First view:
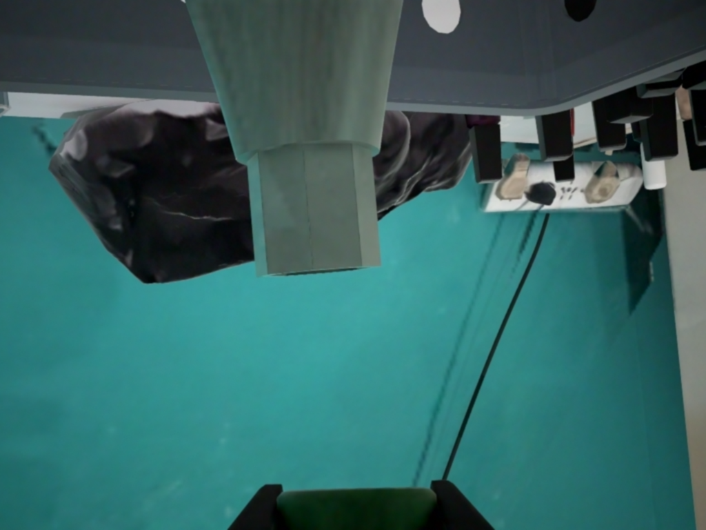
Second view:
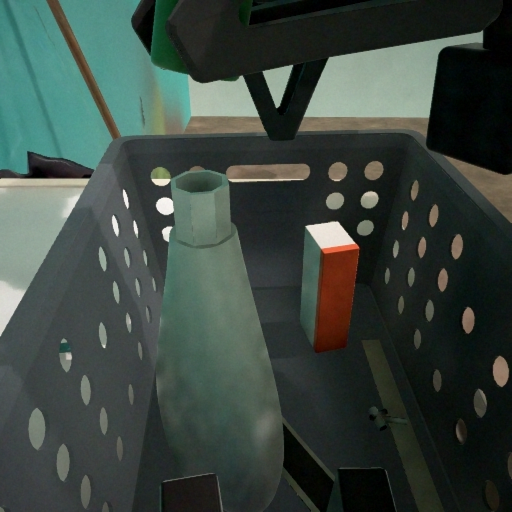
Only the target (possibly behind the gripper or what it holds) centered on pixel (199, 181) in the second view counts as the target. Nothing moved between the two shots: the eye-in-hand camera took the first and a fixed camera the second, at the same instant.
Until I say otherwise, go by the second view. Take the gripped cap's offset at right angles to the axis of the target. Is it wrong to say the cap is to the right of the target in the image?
No
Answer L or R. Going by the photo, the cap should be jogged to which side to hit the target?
L
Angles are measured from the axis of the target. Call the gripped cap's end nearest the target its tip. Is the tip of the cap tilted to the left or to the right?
The tip is tilted to the left.
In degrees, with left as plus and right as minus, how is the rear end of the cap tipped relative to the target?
-13°
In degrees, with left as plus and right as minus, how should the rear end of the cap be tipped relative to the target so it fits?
+13°
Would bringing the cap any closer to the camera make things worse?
Yes
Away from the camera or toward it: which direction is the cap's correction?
Away from the camera.
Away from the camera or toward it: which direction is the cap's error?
Toward the camera.
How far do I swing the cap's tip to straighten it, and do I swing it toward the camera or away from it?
9°, away from the camera
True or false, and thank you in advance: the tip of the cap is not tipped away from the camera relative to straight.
True
